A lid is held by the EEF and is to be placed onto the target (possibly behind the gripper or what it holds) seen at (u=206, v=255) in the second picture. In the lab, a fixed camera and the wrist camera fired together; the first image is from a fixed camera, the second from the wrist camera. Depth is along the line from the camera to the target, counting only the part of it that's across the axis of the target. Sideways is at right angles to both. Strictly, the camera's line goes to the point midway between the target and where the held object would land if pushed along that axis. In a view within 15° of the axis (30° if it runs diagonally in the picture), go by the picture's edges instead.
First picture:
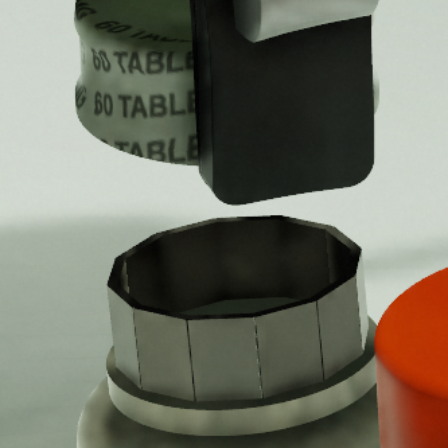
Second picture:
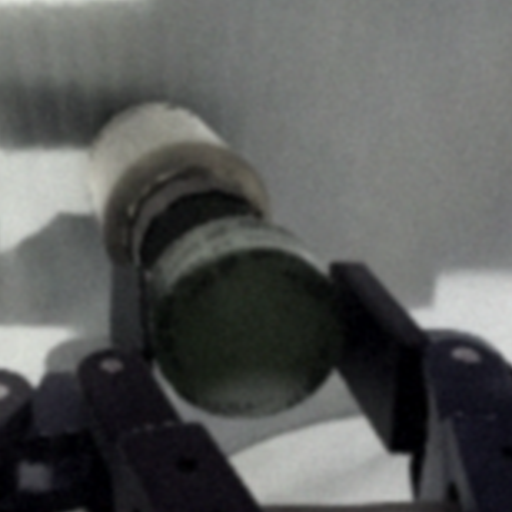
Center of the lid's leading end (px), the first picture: (227, 100)
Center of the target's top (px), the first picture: (234, 265)
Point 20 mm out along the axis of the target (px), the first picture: (217, 124)
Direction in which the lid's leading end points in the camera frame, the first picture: [0.04, 0.89, 0.46]
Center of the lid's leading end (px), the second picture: (236, 302)
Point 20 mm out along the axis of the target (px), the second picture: (227, 289)
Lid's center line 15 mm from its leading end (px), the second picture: (250, 338)
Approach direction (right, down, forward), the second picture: [-0.09, -0.24, 0.97]
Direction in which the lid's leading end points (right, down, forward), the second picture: [-0.02, -0.30, 0.95]
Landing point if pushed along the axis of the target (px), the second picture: (212, 263)
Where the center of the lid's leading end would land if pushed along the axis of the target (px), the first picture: (245, 258)

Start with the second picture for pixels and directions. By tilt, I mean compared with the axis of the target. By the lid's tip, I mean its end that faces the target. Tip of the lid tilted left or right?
Right

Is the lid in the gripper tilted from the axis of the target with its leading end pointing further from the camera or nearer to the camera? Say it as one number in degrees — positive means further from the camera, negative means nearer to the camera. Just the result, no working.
-1

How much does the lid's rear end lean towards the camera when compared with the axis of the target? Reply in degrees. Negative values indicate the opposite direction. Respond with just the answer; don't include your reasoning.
-1

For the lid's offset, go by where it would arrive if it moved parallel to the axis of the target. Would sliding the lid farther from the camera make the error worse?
Yes

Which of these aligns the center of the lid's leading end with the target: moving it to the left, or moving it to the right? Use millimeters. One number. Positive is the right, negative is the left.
0
